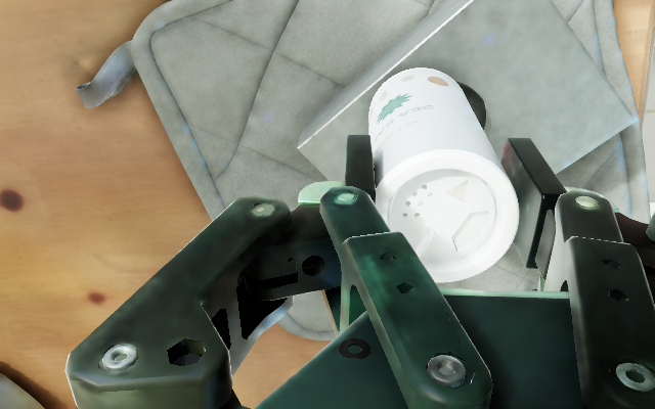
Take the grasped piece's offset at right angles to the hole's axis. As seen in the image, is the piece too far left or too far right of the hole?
Too far left
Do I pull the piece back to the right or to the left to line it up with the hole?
right
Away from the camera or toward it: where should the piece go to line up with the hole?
Away from it
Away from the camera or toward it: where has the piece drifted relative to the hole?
Toward it
